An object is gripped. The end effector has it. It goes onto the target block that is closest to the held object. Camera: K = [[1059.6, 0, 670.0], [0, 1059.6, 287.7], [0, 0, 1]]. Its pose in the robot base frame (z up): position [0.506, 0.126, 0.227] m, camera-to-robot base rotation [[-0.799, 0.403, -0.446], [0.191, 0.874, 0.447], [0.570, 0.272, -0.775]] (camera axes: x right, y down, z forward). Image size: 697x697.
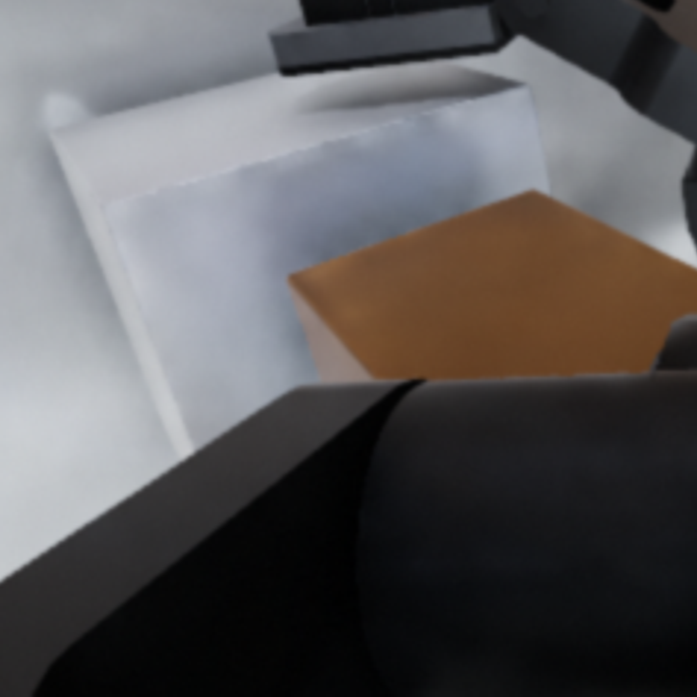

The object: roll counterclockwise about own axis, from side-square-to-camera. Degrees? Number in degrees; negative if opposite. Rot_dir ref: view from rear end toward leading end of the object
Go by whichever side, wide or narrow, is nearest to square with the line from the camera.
-26
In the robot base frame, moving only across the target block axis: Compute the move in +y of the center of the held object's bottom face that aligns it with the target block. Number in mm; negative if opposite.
-5.8
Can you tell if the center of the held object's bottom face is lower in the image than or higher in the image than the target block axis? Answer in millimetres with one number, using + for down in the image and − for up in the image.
5.1
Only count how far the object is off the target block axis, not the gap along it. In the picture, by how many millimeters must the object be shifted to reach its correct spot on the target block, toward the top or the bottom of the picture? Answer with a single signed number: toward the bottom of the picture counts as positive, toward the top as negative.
-5.1 mm
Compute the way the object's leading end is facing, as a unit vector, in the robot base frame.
[-0.04, 0.00, -1.00]
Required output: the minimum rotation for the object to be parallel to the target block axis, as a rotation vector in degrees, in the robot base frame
[0, -2, 0]
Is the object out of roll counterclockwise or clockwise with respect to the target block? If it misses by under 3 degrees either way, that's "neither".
neither
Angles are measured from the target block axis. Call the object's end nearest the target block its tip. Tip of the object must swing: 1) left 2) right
1
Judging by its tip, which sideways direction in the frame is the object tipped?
Right
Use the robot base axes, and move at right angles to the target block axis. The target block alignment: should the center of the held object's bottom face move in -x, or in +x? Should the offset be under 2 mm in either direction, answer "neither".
+x
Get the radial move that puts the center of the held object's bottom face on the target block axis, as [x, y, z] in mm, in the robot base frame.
[2.6, -5.8, 0.0]
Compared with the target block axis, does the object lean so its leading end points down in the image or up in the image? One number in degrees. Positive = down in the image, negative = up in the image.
0
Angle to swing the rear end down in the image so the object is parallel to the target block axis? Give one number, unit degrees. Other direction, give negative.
0
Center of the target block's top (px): (391, 331)
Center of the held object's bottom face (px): (462, 392)
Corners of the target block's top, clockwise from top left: (97, 204), (533, 80), (598, 420), (245, 589)
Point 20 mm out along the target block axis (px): (442, 373)
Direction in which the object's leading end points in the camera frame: [-0.54, -0.29, 0.79]
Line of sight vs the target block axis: 28 degrees
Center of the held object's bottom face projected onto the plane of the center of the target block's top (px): (417, 355)
